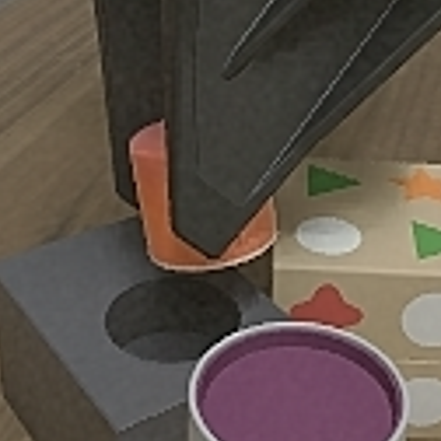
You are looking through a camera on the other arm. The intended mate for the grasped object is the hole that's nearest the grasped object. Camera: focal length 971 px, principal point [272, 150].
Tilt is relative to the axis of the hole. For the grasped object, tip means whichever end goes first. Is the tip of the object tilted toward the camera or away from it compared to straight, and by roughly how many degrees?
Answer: Toward the camera, 11°

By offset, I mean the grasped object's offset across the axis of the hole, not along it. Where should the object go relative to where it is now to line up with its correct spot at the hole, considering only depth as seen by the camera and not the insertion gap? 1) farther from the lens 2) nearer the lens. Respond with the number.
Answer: 2

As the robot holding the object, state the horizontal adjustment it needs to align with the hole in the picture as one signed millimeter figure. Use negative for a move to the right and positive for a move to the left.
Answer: +8.4 mm

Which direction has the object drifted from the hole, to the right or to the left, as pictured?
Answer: It has drifted to the right.

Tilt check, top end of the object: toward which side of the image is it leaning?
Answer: Left

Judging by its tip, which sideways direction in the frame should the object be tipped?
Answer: Left
